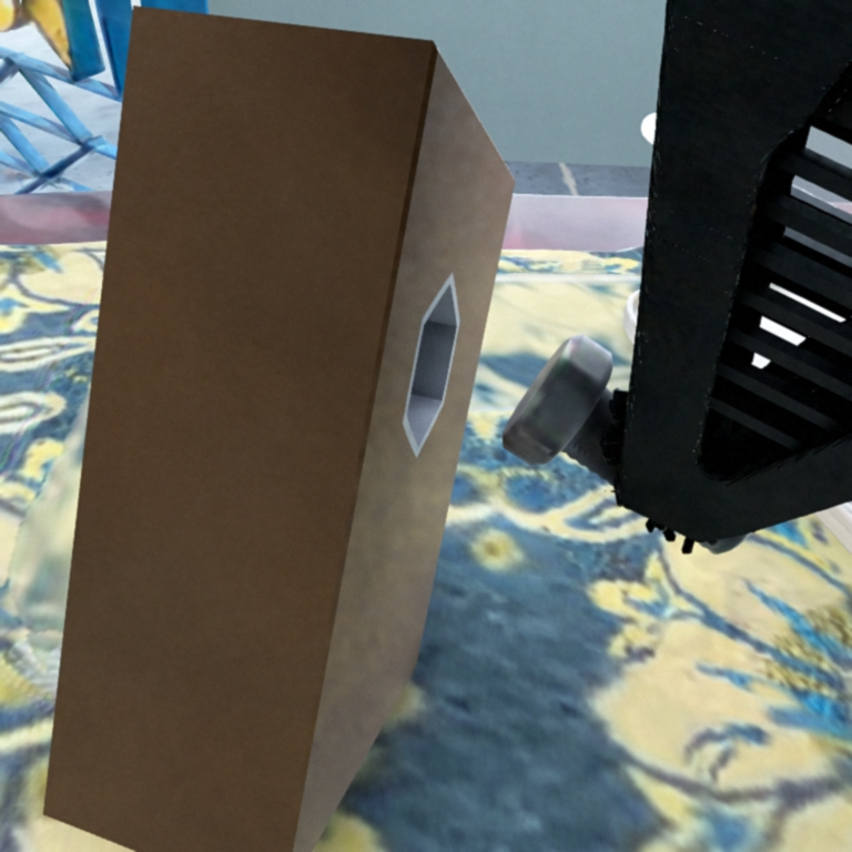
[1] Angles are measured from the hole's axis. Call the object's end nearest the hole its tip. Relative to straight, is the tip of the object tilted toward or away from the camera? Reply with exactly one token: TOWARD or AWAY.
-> TOWARD

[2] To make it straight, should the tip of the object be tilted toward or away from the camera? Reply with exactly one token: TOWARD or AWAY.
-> AWAY

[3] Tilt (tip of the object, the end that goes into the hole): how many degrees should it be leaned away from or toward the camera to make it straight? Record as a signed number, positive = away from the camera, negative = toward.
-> 9°

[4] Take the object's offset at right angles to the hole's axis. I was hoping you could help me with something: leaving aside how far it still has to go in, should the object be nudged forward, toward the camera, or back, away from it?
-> back

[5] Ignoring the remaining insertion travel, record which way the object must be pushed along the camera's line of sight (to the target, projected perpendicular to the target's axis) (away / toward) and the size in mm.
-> Away, 1.7 mm

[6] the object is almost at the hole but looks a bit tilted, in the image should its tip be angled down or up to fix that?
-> its tip should be angled down.

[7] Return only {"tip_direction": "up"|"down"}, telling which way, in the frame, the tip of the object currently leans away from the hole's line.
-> {"tip_direction": "up"}
